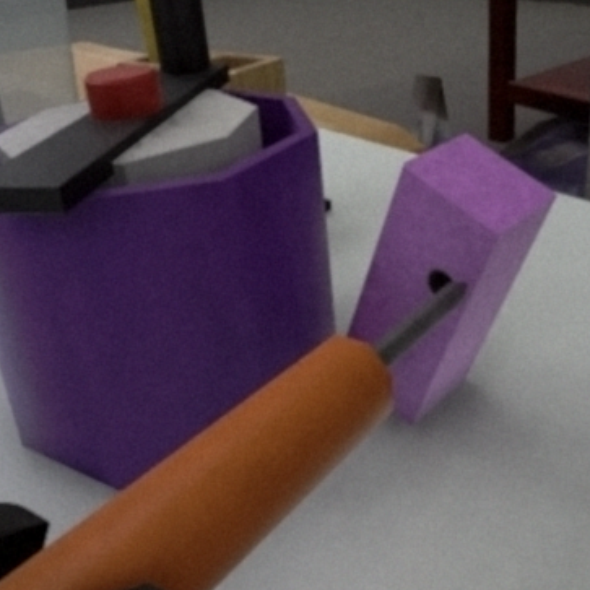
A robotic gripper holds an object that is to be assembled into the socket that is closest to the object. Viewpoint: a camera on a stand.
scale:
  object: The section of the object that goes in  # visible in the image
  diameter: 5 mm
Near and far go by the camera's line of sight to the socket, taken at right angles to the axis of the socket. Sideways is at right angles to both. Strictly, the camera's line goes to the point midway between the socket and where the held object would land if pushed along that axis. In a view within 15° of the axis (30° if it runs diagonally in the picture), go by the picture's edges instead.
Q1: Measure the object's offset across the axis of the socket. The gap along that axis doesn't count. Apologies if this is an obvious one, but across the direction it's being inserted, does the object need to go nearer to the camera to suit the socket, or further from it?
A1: further
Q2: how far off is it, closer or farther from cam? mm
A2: closer, 8 mm
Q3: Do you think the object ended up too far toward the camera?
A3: Yes
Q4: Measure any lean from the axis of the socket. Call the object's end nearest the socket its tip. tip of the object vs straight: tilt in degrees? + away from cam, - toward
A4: +11°
